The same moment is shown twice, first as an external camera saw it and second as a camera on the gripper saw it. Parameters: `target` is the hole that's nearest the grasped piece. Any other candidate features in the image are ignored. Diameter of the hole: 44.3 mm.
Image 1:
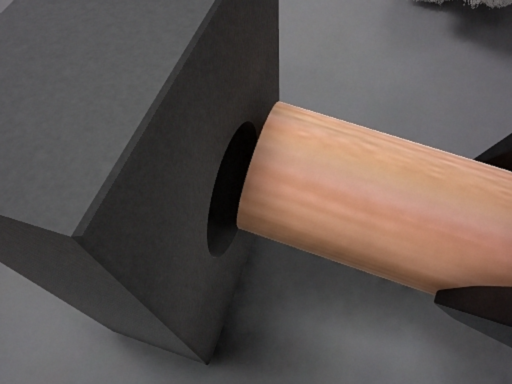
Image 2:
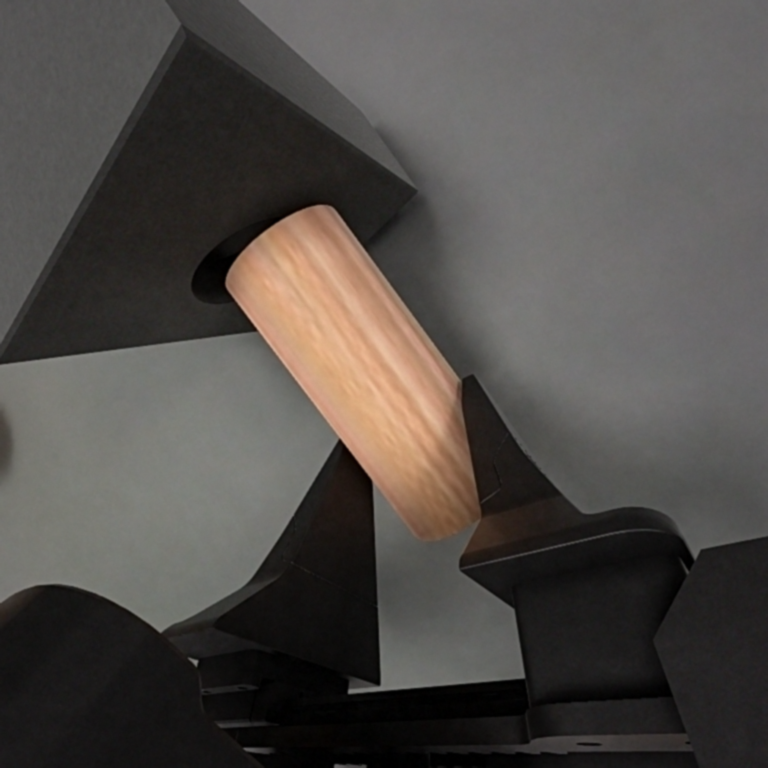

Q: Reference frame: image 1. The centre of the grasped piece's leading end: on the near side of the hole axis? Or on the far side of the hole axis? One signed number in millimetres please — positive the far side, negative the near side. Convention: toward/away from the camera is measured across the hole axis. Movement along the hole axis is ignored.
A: 6.3
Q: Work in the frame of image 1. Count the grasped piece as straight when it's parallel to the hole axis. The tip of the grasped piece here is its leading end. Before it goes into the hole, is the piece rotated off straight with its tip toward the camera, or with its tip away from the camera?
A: It's rotated with its tip toward the camera.
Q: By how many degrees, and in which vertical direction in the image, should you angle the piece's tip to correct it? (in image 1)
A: 4° down
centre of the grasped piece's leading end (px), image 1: [259, 165]
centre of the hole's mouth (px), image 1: [235, 190]
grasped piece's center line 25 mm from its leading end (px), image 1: [331, 189]
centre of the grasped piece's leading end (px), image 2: [282, 251]
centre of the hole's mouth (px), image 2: [254, 264]
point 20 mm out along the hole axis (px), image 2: [286, 311]
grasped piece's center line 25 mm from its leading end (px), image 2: [328, 313]
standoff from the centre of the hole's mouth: 4.2 mm
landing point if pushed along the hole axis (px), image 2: [275, 241]
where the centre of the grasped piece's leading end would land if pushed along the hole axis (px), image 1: [246, 162]
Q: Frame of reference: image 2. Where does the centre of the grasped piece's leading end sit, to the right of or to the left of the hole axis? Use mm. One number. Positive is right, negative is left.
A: 10.3
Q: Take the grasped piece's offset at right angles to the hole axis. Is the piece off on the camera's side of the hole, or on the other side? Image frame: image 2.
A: the camera's side
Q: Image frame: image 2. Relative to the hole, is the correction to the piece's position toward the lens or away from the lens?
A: Away from the lens
